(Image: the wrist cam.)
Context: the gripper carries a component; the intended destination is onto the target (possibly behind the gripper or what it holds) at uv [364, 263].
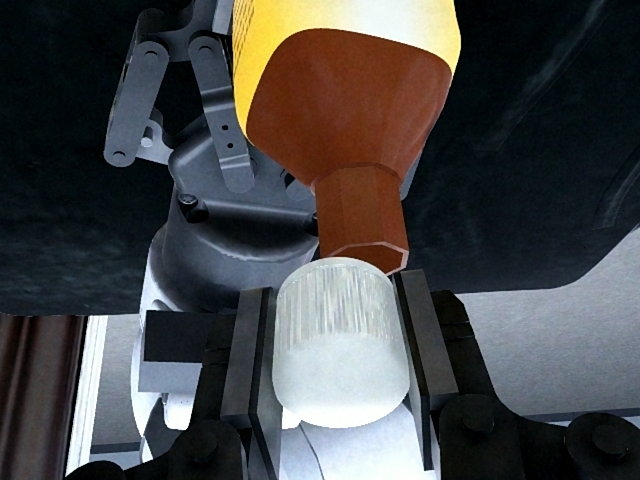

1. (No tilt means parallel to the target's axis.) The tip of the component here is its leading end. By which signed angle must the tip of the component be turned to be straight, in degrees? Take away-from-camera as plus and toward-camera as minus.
-27°
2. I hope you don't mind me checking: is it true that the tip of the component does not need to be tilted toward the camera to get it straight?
No
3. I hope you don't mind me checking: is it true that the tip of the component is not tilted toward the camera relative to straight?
Yes
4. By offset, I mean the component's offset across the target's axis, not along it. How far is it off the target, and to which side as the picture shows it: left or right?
8 mm to the left
